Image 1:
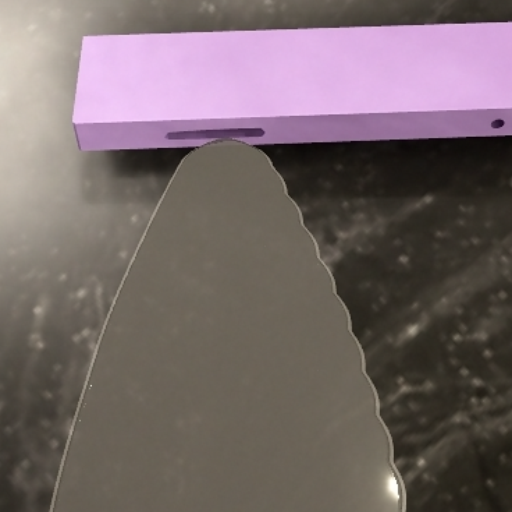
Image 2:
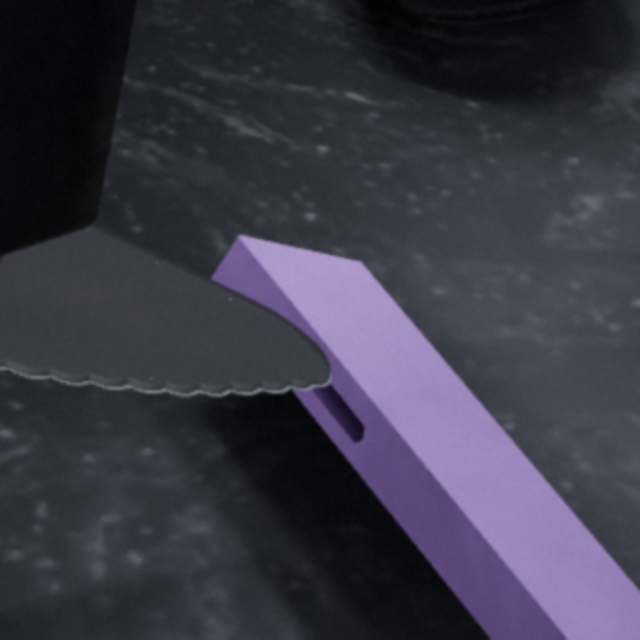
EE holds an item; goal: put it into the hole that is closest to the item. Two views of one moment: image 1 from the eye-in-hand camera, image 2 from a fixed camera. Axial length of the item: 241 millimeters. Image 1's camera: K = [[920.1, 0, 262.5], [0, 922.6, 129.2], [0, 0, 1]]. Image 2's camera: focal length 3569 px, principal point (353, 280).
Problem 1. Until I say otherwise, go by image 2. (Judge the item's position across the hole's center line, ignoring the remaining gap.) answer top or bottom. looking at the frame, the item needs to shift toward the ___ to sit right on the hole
bottom
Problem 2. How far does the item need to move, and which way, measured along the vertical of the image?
5.8 mm toward the bottom
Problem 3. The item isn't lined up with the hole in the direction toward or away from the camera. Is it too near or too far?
Too near
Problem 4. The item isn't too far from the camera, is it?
No, it isn't.
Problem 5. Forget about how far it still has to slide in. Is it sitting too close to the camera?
Yes
